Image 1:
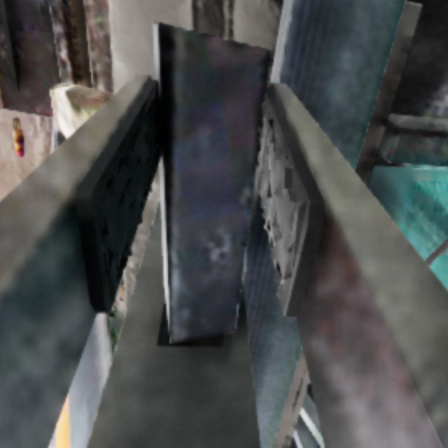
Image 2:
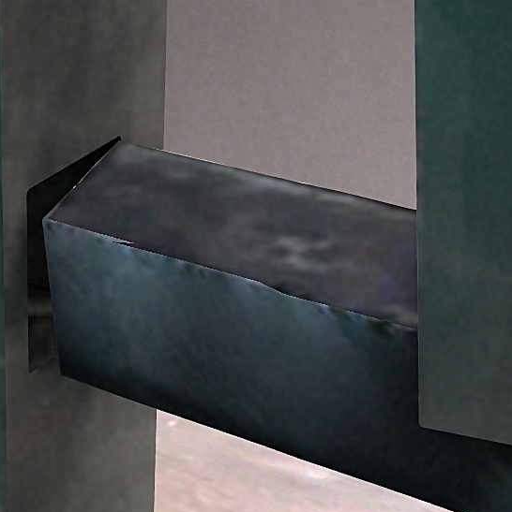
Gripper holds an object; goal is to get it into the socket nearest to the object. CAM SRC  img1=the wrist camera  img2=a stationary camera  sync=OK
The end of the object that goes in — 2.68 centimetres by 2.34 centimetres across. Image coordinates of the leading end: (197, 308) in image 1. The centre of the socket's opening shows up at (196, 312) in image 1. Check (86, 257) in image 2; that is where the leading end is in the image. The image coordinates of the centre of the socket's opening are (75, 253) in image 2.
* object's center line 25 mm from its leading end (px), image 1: (199, 249)
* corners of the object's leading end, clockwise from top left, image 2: (35, 217), (118, 137), (131, 292), (54, 376)
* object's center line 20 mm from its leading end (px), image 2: (213, 294)
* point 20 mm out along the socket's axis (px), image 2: (201, 286)
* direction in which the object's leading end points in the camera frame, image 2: [-0.85, -0.27, 0.44]
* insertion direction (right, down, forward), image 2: [-0.85, -0.25, 0.46]
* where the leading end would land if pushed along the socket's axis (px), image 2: (74, 254)
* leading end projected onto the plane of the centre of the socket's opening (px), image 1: (197, 311)

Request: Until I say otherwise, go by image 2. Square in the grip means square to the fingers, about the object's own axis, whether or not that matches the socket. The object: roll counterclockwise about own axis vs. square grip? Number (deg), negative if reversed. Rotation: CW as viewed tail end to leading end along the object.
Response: +12

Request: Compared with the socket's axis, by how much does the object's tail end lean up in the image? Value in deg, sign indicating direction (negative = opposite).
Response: -1

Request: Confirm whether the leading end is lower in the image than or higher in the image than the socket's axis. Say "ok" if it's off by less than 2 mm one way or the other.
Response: ok

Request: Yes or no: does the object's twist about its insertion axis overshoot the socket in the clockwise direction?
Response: No

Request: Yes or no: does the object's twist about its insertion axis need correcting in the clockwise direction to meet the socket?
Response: Yes
